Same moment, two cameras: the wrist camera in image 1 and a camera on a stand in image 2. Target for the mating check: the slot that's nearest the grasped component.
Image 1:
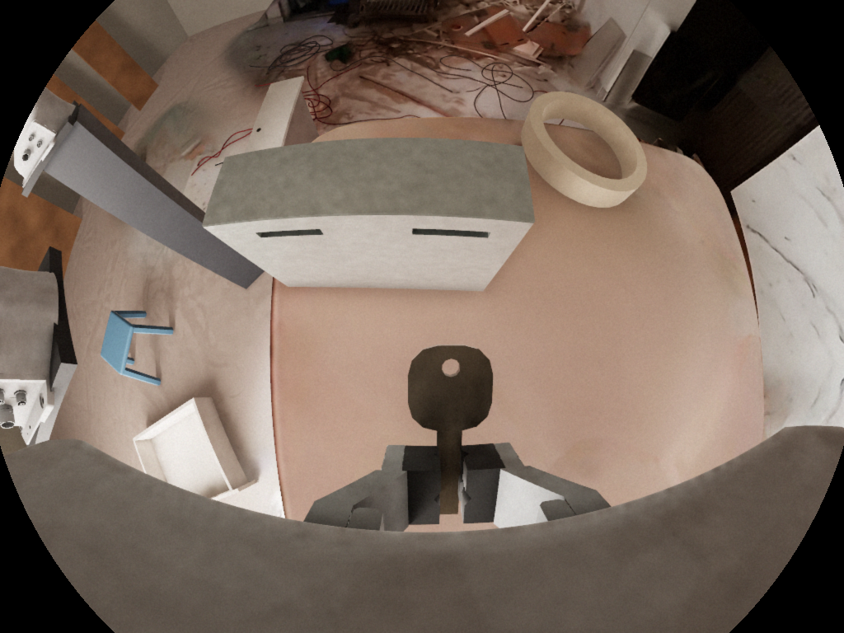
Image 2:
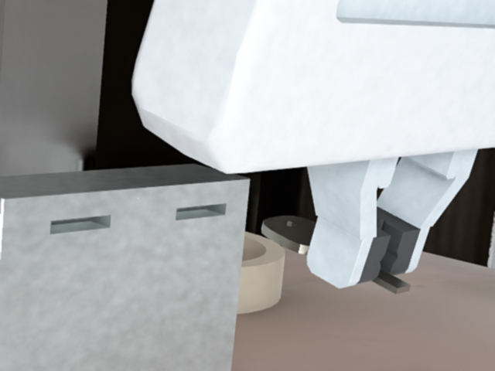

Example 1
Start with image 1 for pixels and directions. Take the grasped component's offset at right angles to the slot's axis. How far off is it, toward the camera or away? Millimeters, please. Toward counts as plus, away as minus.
+4.3 mm

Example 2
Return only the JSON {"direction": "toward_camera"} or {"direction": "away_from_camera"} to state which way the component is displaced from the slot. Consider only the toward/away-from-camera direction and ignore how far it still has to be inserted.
{"direction": "toward_camera"}

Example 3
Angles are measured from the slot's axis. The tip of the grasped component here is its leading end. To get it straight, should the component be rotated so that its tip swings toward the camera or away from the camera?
Away from the camera

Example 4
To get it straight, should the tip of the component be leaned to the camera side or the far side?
Lean it 11° to the far side.

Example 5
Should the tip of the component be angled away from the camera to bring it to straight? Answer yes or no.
yes
